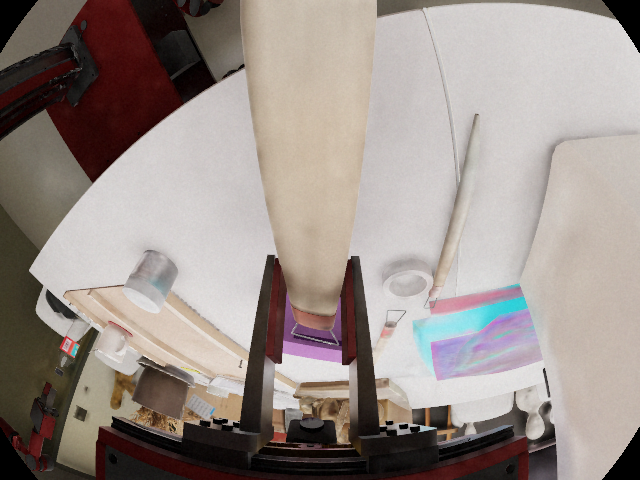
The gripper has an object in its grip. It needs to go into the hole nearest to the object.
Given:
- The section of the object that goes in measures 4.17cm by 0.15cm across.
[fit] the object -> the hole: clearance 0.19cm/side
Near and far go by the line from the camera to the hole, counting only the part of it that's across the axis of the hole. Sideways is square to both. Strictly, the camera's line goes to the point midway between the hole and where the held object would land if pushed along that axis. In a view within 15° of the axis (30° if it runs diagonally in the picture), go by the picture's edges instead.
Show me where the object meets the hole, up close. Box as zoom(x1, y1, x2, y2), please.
zoom(240, 180, 420, 360)
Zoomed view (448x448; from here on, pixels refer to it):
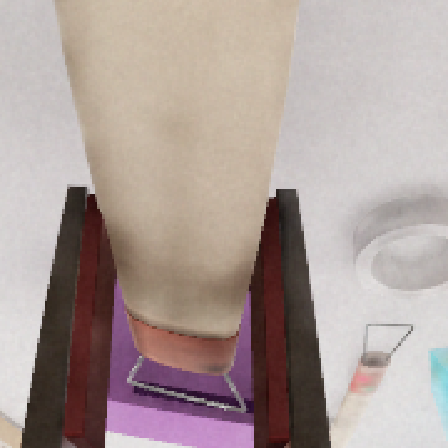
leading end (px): (186, 397)
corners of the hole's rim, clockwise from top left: (134, 379), (260, 401), (258, 414), (131, 393)
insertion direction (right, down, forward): [-0.16, 0.68, 0.72]
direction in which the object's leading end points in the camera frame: [-0.01, 0.58, 0.81]
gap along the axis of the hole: 8.2 mm
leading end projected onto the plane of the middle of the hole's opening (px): (183, 405)
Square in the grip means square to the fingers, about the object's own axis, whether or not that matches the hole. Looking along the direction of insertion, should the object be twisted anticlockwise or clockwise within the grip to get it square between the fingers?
anticlockwise
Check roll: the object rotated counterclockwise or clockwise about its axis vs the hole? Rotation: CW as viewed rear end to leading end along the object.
clockwise
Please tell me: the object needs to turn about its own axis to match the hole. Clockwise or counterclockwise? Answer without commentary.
counterclockwise
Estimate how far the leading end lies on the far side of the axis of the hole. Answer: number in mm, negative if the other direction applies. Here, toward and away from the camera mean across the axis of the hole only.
-4.7
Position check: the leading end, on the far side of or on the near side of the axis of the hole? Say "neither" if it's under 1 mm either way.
near side
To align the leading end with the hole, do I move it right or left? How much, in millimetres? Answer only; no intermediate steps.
right, 3.3 mm
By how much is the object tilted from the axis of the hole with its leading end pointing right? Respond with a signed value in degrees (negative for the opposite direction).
+5
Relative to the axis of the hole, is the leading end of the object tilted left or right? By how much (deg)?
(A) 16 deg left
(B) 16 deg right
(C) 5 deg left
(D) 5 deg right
D
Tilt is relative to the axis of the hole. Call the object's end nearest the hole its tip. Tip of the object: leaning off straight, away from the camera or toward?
Away
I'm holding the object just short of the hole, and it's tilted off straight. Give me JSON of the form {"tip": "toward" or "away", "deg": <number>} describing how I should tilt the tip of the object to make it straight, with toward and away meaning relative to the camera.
{"tip": "toward", "deg": 10}
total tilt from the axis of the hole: 11 deg
